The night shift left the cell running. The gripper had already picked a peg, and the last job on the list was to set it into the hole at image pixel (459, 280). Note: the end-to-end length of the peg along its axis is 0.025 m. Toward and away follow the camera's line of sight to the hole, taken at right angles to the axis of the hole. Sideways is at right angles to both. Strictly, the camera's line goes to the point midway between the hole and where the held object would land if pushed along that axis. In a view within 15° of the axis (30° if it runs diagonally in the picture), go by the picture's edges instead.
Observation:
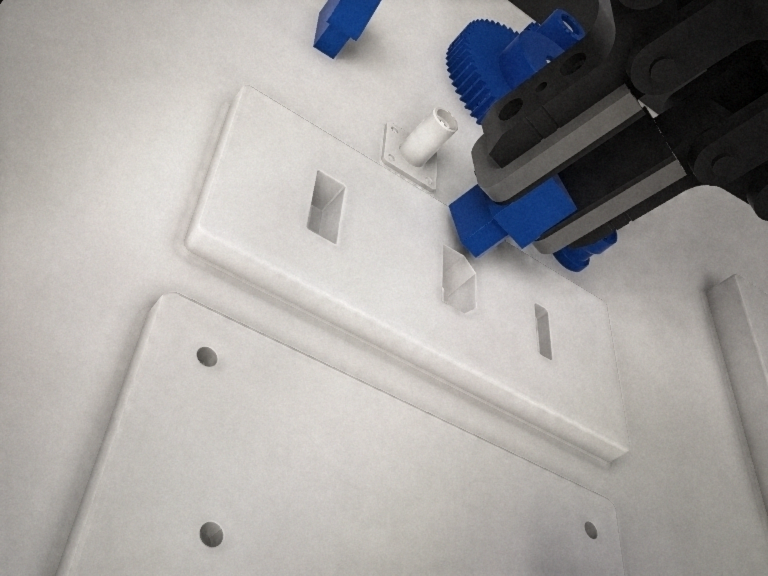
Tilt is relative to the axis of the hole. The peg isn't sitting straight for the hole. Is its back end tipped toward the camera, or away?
Away
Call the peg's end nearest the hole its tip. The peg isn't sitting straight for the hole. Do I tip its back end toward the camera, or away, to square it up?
Toward
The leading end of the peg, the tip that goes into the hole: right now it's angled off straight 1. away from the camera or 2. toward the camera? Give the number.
2
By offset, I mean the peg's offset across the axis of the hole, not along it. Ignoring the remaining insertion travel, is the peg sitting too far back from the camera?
Yes.
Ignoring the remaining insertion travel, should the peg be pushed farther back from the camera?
No.
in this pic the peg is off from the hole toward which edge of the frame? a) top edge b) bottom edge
a
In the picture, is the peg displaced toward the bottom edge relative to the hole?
No
